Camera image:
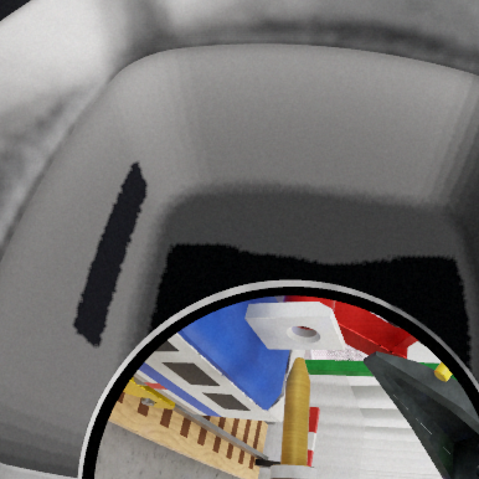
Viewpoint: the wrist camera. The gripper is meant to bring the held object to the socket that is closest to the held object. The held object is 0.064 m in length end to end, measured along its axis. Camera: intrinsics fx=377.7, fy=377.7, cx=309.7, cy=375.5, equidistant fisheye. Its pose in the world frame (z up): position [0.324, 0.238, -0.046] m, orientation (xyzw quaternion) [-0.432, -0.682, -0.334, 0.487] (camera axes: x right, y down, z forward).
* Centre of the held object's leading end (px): (299, 359)
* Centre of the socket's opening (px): (303, 334)
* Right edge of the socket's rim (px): (318, 337)
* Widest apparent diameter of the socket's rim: 30 px
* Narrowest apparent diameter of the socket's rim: 14 px
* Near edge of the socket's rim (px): (305, 327)
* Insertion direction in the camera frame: [0.17, -0.91, 0.37]
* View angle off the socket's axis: 62°
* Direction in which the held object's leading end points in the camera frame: [0.04, -0.93, 0.37]
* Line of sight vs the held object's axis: 66°
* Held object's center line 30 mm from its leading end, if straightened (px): (281, 448)
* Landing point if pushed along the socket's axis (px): (304, 337)
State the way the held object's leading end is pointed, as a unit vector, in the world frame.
[-0.99, -0.04, -0.10]
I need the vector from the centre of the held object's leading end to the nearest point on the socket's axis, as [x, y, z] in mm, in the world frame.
[0.0, -2.1, 0.4]
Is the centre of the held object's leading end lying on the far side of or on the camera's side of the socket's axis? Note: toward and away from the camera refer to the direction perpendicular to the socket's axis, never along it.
Far side
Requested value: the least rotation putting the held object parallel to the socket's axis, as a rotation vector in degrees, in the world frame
[0, 7, -2]
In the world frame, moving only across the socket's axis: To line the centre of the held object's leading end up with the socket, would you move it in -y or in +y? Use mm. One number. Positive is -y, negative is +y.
2
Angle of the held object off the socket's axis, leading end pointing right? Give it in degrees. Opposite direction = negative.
-8
